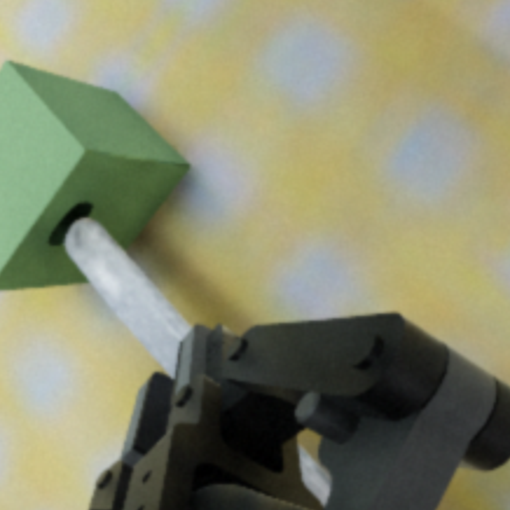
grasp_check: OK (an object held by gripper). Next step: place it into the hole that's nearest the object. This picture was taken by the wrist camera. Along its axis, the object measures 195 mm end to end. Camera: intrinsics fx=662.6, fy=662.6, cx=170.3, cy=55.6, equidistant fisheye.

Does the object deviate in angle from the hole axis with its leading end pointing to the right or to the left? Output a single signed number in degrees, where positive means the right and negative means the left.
1.5
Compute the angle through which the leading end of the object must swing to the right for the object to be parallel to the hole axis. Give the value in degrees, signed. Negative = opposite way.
-1.5
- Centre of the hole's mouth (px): x=70, y=224
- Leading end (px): x=73, y=225
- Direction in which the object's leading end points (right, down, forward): [-0.60, -0.54, 0.59]
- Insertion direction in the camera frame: [-0.64, -0.56, 0.53]
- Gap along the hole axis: 1.0 mm
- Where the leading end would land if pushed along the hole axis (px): x=71, y=223
